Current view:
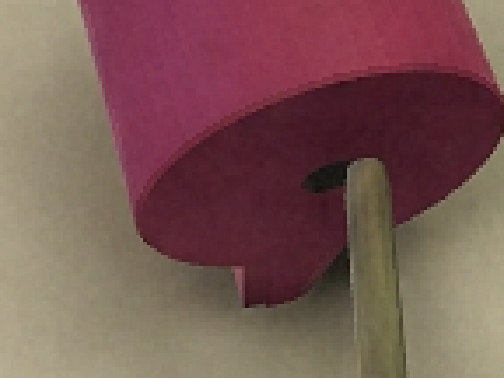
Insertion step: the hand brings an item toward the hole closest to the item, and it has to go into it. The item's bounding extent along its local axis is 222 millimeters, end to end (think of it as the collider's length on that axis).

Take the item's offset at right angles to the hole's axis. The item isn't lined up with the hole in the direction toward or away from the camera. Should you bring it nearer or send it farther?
Farther
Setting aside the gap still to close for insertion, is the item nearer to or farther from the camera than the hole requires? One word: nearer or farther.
nearer
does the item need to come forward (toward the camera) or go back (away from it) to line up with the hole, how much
back, 5.5 mm
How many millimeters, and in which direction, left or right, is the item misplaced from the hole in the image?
3.7 mm, right
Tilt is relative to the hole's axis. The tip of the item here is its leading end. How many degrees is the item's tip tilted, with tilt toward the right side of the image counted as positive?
13°
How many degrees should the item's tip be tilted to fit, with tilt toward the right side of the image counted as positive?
-13°
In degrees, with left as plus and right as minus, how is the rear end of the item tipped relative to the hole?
+13°
